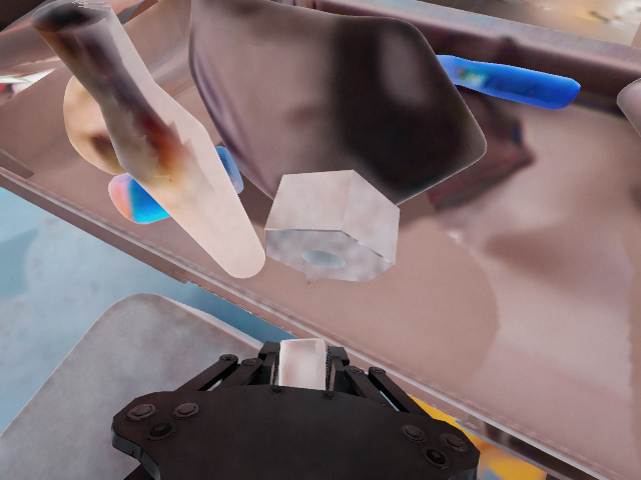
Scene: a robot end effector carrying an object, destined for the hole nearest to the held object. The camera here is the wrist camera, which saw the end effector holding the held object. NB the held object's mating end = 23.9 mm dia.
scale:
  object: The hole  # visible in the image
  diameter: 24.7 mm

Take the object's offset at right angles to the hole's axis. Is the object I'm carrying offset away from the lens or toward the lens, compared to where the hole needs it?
It's offset away from the lens.
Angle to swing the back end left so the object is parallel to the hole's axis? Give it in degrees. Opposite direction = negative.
14.1
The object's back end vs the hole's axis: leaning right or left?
right
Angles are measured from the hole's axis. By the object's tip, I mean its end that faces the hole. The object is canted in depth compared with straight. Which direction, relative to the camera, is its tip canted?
Toward the camera
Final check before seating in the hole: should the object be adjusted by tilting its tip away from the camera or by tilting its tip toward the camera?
It should be adjusted by tilting its tip 5.1° away from the camera.
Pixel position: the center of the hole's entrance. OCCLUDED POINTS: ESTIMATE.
(323,260)
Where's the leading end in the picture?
(302,339)
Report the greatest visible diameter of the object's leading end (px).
45 px
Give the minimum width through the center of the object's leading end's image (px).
2 px
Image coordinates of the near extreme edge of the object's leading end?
(302,340)
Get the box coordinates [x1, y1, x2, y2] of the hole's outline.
[301, 250, 345, 268]
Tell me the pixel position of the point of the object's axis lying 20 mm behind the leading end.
(302,381)
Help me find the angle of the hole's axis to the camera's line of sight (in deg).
69.7 deg
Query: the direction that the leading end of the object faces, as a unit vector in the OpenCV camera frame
[-0.03, -0.94, 0.33]
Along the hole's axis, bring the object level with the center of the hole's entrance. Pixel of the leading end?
(318,267)
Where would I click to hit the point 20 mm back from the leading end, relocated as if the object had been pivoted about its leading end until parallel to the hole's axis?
(292,381)
